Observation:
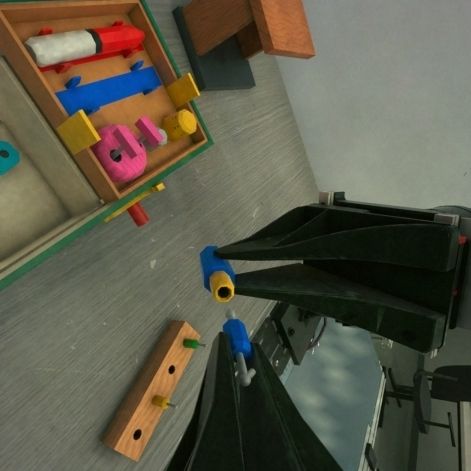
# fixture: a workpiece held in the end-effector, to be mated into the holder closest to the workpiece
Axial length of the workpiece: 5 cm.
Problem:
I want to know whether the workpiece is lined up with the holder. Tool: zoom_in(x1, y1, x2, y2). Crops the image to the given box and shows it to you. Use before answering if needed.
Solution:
zoom_in(180, 270, 280, 370)
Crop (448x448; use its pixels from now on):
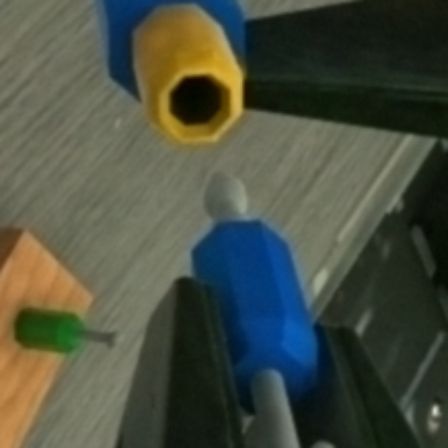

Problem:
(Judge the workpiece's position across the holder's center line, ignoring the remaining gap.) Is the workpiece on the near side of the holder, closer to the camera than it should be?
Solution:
No

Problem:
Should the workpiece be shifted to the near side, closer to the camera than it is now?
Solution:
Yes

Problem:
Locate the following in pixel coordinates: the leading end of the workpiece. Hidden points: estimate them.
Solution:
[219, 176]

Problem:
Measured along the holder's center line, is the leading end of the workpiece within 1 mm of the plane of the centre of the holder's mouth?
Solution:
no

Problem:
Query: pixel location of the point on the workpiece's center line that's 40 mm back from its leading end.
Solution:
[275, 422]

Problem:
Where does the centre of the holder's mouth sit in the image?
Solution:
[197, 105]

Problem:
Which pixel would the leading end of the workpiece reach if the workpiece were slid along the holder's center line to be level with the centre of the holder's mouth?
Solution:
[206, 128]

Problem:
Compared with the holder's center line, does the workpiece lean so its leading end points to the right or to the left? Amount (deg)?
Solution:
right, 1°

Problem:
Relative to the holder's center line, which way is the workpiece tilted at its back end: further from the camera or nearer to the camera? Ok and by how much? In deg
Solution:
nearer, 1°

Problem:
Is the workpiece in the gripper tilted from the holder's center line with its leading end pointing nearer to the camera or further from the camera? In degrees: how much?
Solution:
further, 1°

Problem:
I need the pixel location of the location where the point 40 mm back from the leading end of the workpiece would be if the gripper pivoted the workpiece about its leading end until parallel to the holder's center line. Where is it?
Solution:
[284, 425]

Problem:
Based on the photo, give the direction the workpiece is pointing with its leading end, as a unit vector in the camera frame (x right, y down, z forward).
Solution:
[-0.13, -0.24, 0.96]

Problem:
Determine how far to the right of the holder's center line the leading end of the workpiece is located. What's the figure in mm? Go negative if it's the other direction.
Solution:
0
